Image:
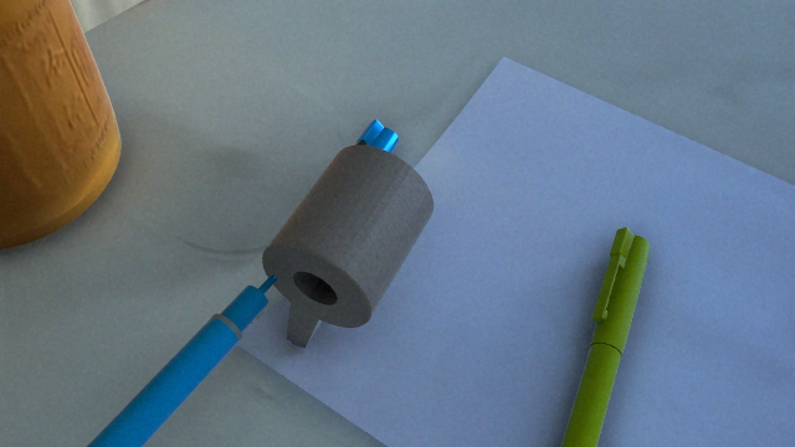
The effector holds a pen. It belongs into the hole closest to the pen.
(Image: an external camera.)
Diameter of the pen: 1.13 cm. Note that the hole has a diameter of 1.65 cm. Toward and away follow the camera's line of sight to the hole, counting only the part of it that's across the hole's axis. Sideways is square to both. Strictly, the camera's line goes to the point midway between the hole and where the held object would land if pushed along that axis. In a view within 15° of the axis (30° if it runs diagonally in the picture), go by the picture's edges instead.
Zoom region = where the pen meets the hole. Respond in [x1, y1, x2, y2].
[160, 190, 370, 400]
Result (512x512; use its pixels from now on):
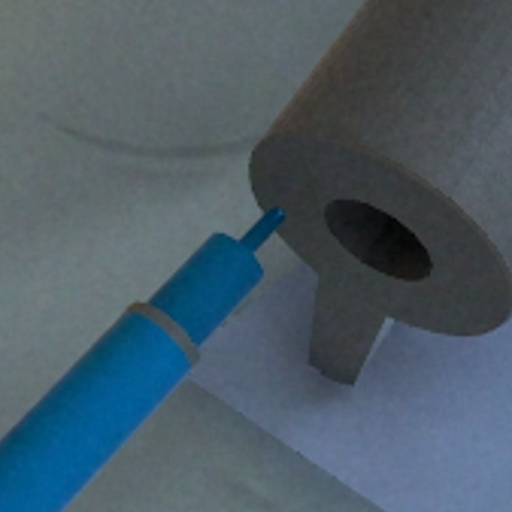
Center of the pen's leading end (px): [281, 209]
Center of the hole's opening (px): [377, 240]
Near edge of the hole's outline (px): [395, 218]
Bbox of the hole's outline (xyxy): [324, 199, 431, 280]
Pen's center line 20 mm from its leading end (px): [181, 315]
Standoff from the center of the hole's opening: 2.9 mm
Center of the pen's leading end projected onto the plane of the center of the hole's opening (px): [293, 193]
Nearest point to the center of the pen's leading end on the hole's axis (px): [366, 257]
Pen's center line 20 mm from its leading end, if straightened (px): [196, 327]

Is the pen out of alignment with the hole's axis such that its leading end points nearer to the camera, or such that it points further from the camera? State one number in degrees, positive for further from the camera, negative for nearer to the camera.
1

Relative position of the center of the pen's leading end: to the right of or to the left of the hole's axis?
Left

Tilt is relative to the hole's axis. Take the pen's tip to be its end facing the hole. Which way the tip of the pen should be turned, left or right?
It should be turned to the left.

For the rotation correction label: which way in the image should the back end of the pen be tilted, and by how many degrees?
Right, 7°
